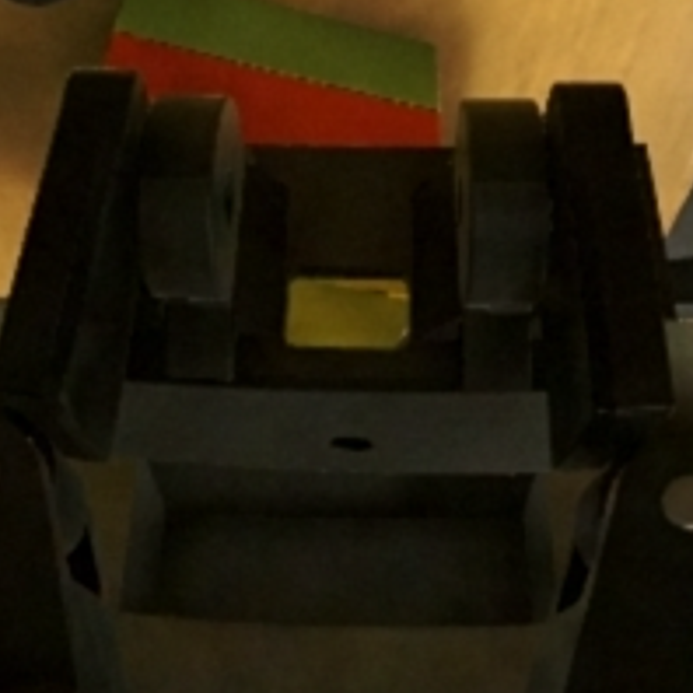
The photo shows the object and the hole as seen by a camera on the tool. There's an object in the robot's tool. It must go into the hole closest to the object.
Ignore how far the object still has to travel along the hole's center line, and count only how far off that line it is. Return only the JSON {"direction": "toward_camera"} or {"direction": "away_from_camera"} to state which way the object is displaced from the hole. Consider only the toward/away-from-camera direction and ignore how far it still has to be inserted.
{"direction": "away_from_camera"}
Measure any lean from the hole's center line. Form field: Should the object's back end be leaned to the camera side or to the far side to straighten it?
The back end should be leaned 6.5° to the far side.
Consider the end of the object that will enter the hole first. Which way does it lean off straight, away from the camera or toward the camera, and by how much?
Away from the camera, 6.5°
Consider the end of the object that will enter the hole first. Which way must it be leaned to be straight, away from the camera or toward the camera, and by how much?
Toward the camera, 6.5°
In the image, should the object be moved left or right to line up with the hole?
Left
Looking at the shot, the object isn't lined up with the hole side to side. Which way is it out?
Right
